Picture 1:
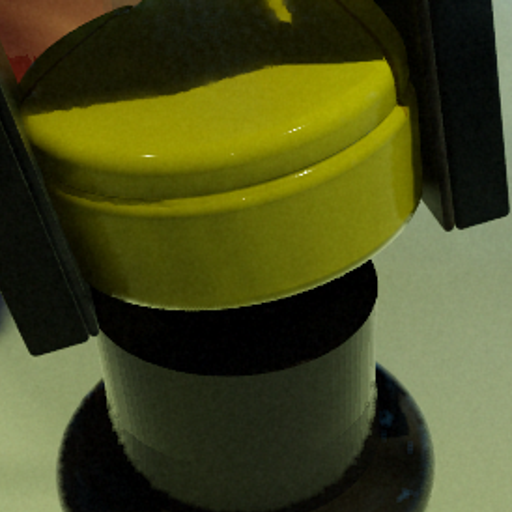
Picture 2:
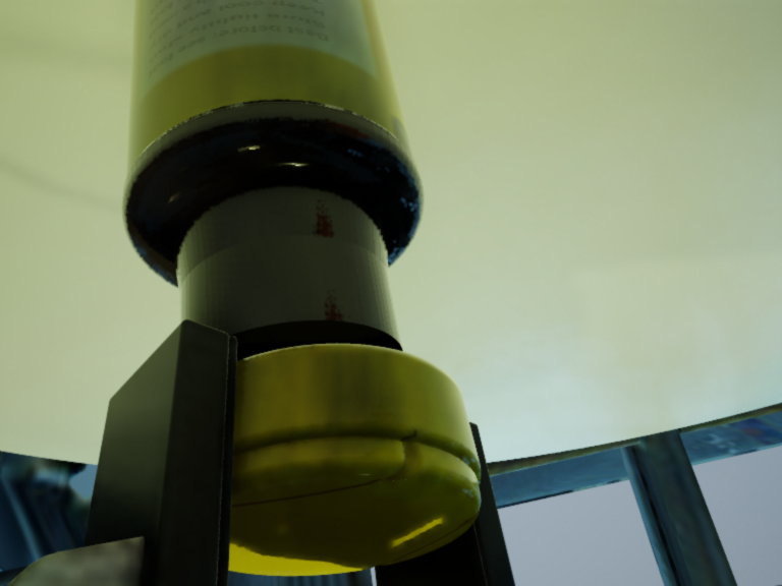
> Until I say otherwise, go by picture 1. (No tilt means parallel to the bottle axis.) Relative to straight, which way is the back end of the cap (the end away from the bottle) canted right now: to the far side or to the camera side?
Far side
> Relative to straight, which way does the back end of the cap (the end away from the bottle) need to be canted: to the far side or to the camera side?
Camera side
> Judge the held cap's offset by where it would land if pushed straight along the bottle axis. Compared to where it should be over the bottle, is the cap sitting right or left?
right
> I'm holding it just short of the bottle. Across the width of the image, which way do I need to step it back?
To the left.
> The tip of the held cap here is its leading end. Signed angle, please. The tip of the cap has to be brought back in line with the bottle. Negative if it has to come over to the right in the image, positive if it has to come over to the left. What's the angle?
8°
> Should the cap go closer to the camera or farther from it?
Closer
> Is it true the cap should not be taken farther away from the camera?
Yes
